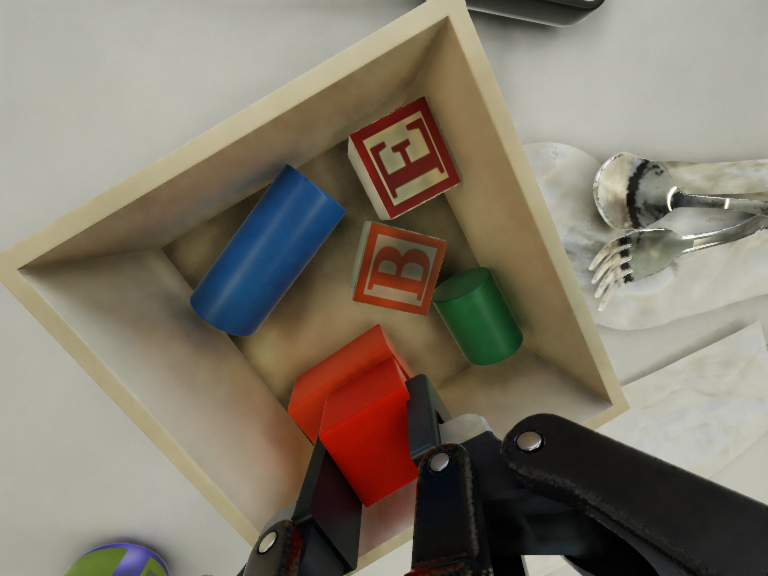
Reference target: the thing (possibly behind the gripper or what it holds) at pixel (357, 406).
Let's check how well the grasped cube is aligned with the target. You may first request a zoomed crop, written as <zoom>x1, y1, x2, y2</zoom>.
<zoom>190, 280, 480, 570</zoom>
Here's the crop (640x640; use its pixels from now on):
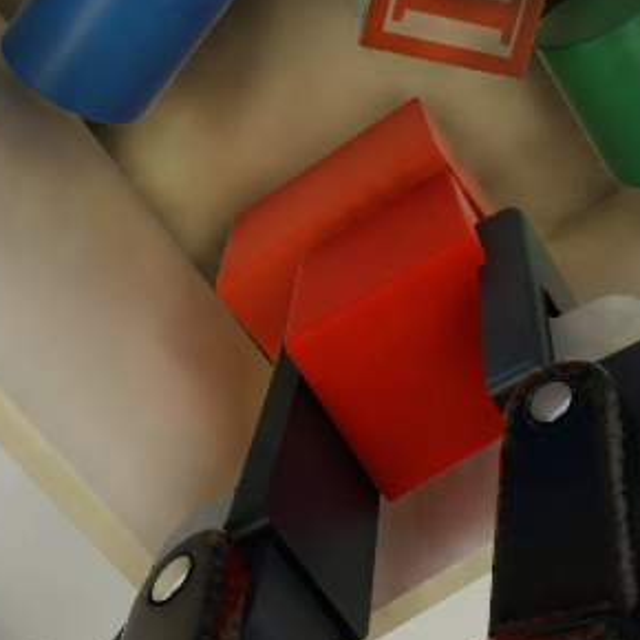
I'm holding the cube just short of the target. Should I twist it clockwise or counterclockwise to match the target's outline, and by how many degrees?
Counterclockwise, 4 degrees.
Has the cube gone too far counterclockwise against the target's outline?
No
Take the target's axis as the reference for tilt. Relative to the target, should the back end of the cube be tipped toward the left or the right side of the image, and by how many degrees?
Toward the right side, 2 degrees
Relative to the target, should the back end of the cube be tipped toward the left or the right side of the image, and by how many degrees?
Toward the right side, 2 degrees
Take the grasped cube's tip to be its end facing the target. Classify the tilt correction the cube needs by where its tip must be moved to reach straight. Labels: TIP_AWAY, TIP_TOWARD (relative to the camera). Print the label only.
TIP_TOWARD
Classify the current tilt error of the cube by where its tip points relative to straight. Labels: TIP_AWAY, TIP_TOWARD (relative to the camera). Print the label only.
TIP_AWAY
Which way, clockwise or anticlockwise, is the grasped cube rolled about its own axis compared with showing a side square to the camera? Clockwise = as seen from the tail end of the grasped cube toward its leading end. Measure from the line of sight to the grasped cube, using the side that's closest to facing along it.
anticlockwise
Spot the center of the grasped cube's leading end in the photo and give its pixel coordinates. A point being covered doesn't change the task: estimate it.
(414, 273)
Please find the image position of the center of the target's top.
(370, 279)
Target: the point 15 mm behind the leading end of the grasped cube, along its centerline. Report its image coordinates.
(420, 319)
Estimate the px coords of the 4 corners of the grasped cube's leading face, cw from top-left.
(299, 251), (446, 165), (523, 295), (383, 379)
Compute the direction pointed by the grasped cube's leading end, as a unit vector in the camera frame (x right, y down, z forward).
[-0.09, -0.12, 0.99]
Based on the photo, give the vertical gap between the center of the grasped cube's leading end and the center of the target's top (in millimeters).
2
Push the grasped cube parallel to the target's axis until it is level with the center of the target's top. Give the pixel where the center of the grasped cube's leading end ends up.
(413, 268)
